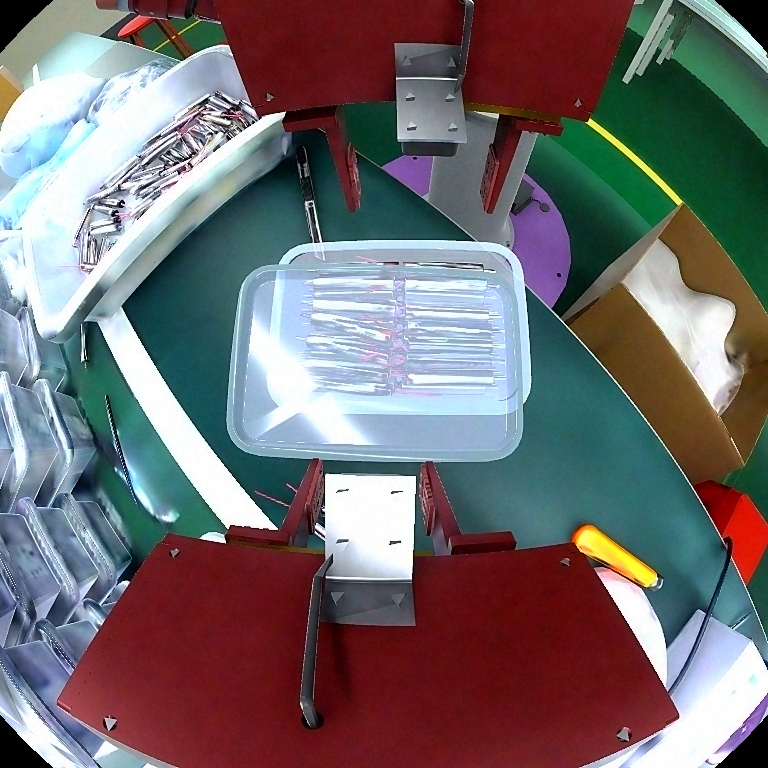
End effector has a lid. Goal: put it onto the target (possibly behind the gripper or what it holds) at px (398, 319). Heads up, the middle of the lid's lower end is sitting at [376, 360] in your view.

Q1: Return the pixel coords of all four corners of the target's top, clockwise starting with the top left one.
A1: [279, 245], [519, 243], [532, 412], [264, 409]
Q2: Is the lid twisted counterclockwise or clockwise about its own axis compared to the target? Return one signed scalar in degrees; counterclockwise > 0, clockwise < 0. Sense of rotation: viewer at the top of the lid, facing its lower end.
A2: 0
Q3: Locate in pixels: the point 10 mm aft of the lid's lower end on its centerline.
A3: [377, 356]
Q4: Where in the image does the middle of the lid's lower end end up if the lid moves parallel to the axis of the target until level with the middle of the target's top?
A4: [378, 363]
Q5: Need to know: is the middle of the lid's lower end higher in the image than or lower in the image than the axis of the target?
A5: Lower
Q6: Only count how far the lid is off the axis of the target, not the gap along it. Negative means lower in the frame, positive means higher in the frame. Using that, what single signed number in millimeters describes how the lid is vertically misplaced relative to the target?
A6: -29.5 mm
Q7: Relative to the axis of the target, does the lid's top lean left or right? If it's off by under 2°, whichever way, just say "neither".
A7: Right
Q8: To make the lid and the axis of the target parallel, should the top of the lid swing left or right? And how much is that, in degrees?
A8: Left, 6°
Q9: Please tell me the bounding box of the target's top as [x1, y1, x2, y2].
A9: [264, 243, 532, 412]
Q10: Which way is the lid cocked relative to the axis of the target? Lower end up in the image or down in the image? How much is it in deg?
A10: Down, 1°
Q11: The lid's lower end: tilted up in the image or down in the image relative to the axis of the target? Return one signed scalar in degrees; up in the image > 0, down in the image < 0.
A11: -1
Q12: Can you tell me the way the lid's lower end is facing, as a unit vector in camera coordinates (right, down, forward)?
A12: [-0.03, 0.14, 0.99]
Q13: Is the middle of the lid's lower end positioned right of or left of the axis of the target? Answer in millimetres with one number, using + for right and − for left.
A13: -12.9
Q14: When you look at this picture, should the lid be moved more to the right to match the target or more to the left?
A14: right
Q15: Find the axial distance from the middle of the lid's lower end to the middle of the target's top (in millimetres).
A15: 12.6 mm
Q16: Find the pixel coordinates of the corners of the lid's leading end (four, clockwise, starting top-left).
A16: [246, 270], [511, 279], [518, 460], [229, 453]
